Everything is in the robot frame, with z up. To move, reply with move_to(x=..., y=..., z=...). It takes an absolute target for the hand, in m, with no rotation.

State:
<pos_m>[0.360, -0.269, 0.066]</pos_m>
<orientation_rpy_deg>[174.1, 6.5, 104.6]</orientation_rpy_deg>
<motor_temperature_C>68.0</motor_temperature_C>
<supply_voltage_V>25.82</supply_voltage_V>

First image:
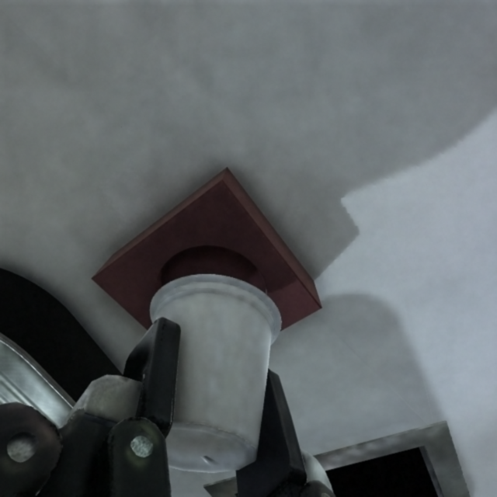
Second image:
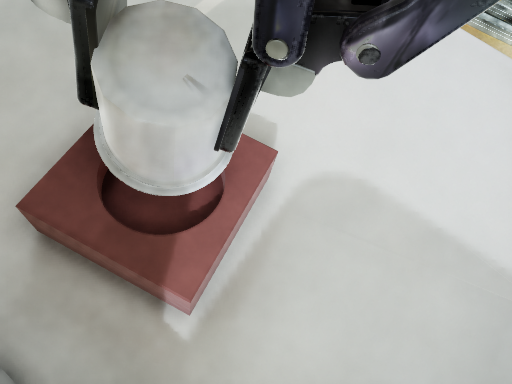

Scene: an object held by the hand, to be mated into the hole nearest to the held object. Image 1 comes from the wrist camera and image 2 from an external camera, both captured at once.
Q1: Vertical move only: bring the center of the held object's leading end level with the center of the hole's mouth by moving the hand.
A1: move_to(x=0.360, y=-0.269, z=0.043)

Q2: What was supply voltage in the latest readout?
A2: 25.82 V
